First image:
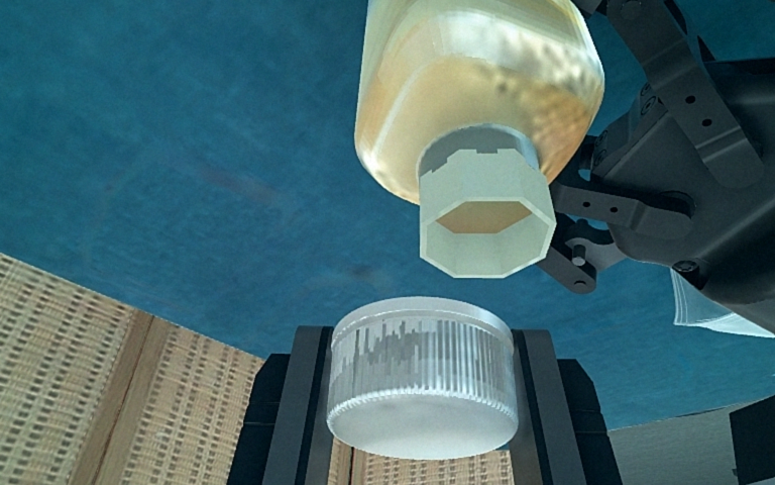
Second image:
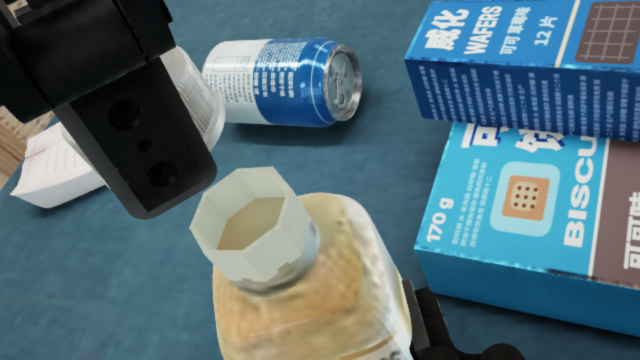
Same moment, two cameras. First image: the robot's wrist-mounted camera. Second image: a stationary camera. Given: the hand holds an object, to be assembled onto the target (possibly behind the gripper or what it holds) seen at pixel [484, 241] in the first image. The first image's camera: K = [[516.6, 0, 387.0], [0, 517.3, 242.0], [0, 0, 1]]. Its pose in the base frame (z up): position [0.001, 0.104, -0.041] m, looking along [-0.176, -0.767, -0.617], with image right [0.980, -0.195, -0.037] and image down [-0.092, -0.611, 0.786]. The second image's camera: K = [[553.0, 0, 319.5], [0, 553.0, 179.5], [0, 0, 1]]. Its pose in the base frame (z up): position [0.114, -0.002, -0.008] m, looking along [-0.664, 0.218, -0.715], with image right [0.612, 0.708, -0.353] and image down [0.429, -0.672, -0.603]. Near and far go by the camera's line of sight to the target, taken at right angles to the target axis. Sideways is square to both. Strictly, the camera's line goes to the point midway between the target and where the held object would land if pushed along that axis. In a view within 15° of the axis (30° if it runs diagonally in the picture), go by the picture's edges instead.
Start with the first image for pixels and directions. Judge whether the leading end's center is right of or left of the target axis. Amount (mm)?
Left, 15 mm
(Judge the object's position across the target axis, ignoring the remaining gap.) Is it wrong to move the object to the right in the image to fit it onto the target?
No
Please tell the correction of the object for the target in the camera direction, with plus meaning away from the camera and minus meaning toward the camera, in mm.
-4 mm
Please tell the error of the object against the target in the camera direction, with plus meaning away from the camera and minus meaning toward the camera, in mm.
+4 mm
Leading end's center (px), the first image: (421, 344)
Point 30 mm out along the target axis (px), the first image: (496, 366)
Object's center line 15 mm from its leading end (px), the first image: (421, 416)
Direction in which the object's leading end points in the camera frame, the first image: [0.04, -0.78, 0.63]
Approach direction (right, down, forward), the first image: [0.04, -0.79, 0.62]
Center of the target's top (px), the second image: (239, 208)
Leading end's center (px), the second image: (162, 138)
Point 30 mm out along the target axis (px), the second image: (181, 136)
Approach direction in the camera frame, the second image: [0.35, 0.60, 0.72]
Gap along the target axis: 23 mm
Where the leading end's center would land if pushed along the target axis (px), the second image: (207, 191)
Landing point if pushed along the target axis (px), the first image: (421, 254)
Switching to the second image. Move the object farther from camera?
No
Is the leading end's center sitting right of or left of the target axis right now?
Left
